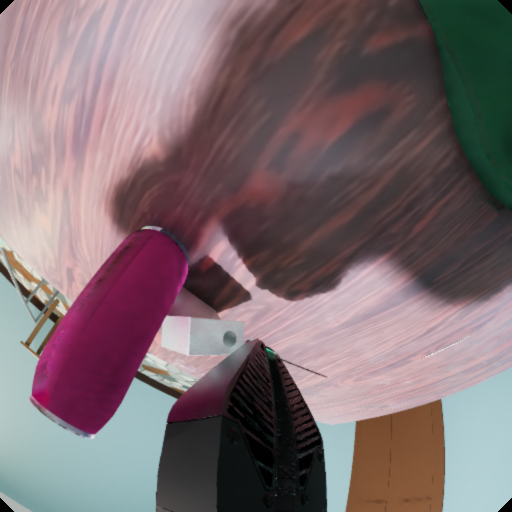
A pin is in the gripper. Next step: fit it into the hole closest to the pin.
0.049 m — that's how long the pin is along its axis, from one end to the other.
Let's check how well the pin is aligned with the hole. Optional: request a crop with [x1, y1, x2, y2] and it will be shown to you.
[180, 280, 300, 400]
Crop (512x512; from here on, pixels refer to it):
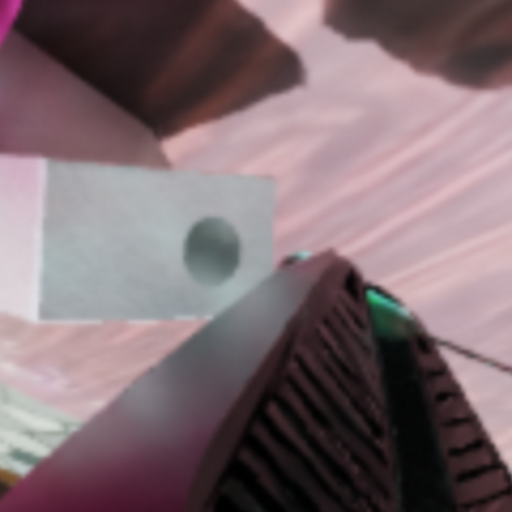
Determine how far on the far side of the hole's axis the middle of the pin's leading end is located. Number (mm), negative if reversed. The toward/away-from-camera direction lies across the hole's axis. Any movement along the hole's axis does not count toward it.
5.0
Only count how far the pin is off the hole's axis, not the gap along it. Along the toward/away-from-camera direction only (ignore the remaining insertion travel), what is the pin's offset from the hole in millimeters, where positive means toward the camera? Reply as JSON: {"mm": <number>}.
{"mm": -5.0}
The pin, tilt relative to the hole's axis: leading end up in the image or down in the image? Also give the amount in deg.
11° up
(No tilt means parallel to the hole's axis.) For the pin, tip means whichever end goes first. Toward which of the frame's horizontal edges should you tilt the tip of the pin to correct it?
Toward the bottom edge
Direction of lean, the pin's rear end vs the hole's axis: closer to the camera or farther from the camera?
closer
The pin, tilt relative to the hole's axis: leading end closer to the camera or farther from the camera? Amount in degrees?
6° farther
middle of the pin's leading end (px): [295, 278]
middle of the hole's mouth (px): [212, 251]
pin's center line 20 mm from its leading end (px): [403, 326]
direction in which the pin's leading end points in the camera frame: [-0.58, 0.03, 0.81]
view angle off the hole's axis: 38°
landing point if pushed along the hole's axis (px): [242, 271]
